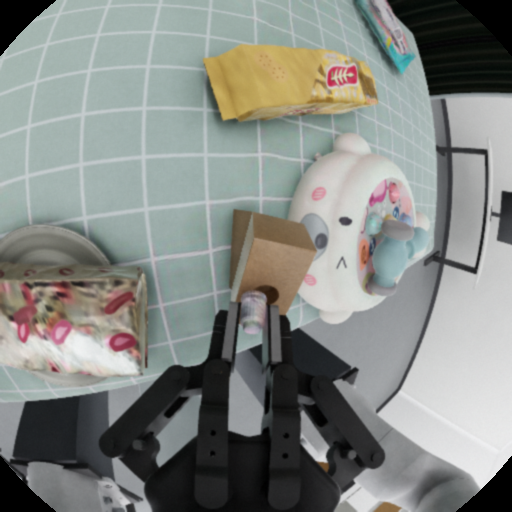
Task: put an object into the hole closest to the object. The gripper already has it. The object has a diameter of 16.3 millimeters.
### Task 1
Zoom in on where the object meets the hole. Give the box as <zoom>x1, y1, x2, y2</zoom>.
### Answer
<zoom>220, 250, 320, 350</zoom>
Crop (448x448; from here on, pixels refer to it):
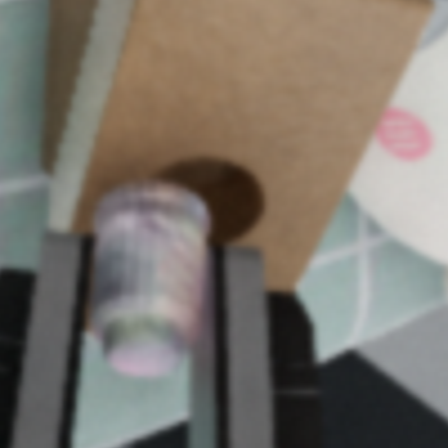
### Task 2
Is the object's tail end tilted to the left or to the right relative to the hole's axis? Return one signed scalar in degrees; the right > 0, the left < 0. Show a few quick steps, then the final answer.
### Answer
Leading end at (152, 215)
20 mm back along its center line: (144, 331)
If it were straight, that would be at (156, 324)
The difference has a component of 12.0 px to the left
At about 7.75 px/mm, that's 12.0 / 7.75 = 1.5 mm
Its tail end leans asin(1.5 / 20) = 4° that way, so its leading end points to the right
Answer: -4
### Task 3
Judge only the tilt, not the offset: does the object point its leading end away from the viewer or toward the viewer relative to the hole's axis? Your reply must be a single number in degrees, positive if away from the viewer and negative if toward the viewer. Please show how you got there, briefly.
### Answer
Leading end at (152, 215)
20 mm back along its center line: (144, 331)
If it were straight, that would be at (156, 324)
The difference has a component of 7.2 px away from the viewer
At about 4.79 px/mm, that's 7.2 / 4.79 = 1.5 mm
Its tail end leans asin(1.5 / 20) = 4° that way, so its leading end points toward the viewer
Answer: -4
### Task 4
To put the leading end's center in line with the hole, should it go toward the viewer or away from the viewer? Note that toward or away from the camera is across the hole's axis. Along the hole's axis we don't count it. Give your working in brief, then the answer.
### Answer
Leading end at (152, 215), hole at (201, 205)
Gap along the axis ≈ 3.1 mm
Pushed straight in, it lands at (151, 200)
Its miss has a component of 8.0 px toward the viewer
Scale that way ≈ 4.9 px/mm
Offset = 8.0 / 4.9 = 1.6 mm
Answer: Away
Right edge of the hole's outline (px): (265, 201)
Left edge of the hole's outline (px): (136, 209)
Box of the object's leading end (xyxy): [94, 177, 209, 251]
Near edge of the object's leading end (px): (148, 176)
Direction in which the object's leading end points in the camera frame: [0.04, -0.62, 0.78]
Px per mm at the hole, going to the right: 6.8
